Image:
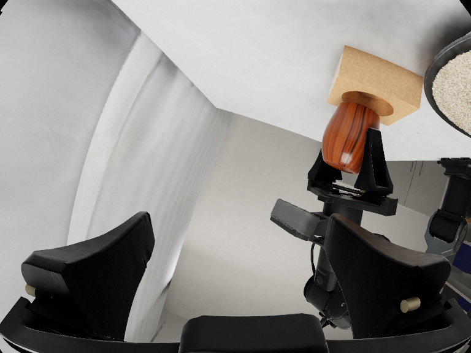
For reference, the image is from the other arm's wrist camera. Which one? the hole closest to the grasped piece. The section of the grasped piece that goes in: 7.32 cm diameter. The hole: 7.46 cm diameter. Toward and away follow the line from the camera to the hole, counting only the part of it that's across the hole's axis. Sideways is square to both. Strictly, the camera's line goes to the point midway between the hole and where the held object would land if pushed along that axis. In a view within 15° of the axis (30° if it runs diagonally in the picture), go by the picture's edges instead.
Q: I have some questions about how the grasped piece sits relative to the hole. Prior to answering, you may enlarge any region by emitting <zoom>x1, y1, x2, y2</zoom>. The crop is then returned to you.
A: <zoom>310, 70, 420, 180</zoom>
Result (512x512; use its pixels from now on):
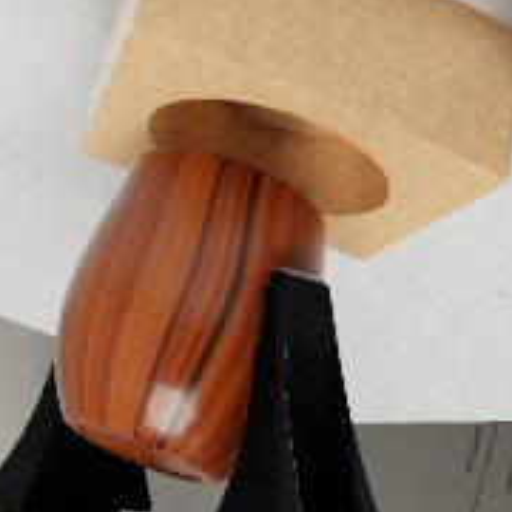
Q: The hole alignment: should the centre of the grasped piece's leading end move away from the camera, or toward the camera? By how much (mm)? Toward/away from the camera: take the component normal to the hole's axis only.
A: Unclear from this view: somewhere between 19.0 mm toward and 9.0 mm toward. A closer look or another angle would help.
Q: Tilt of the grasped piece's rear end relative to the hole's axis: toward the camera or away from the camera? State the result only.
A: Toward
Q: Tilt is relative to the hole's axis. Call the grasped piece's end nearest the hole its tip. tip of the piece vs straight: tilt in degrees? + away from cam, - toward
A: +4°
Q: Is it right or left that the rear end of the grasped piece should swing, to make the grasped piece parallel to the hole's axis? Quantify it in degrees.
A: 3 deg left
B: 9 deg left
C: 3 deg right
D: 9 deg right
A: C
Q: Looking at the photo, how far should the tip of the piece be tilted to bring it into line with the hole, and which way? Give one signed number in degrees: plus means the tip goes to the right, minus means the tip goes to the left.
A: -3°
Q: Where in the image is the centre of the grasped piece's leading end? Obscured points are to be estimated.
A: (229, 201)
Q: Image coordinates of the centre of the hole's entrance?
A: (268, 161)
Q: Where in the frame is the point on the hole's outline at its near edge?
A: (281, 110)
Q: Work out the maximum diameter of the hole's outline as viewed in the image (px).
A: 253 px
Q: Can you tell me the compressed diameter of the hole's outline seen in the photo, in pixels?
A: 93 px
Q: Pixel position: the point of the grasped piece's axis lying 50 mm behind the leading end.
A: (179, 352)
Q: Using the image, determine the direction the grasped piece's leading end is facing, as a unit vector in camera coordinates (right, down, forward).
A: [0.39, -0.92, -0.06]
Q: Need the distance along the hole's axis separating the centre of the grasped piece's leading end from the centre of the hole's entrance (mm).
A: 10.7 mm
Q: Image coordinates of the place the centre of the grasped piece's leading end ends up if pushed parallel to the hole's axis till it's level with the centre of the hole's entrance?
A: (237, 168)
